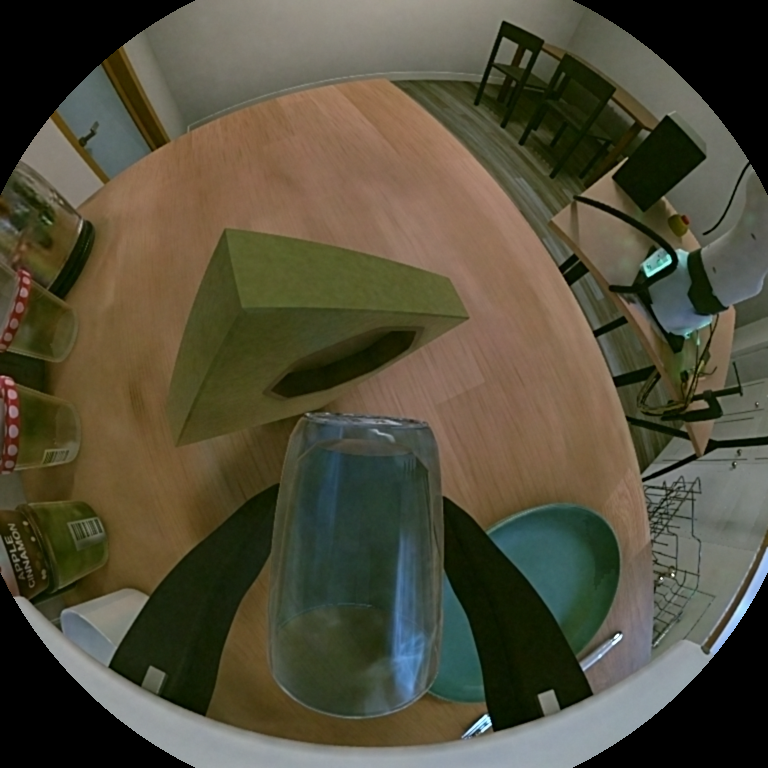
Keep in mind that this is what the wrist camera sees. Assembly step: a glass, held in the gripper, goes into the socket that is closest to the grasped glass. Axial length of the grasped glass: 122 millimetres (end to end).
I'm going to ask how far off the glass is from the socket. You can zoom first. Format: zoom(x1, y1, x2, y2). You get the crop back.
zoom(130, 250, 600, 720)
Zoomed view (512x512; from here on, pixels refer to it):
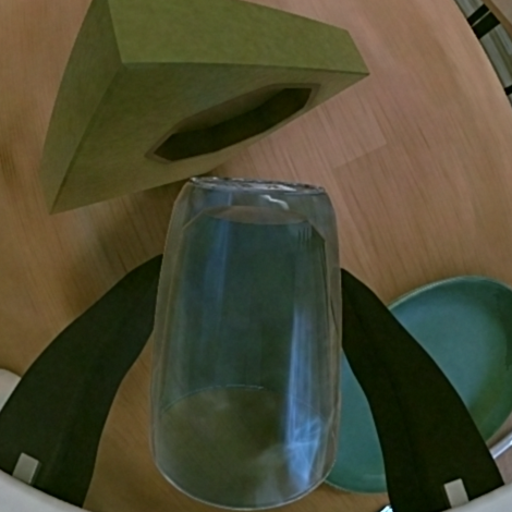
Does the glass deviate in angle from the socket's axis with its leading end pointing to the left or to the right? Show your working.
Leading end at (256, 182)
50 mm back along its center line: (249, 314)
If it were straight, that would be at (312, 309)
The difference has a component of 60.6 px to the left
At about 2.74 px/mm, that's 60.6 / 2.74 = 22.1 mm
Its rear end leans asin(22.1 / 50) = 26° that way, so its leading end points to the right
Answer: right
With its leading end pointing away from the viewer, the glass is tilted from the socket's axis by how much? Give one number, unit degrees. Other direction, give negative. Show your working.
If it were straight, the glass would be seen about 87° from end-on
It's seen about 94° from end-on
Its rear end leans 94 - 87 = 7° away from the viewer, so its leading end points toward the viewer
Answer: -7
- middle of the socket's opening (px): (235, 127)
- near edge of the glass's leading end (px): (254, 188)
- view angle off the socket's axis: 77°
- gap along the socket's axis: 20.6 mm
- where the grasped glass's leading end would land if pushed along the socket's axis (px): (234, 128)
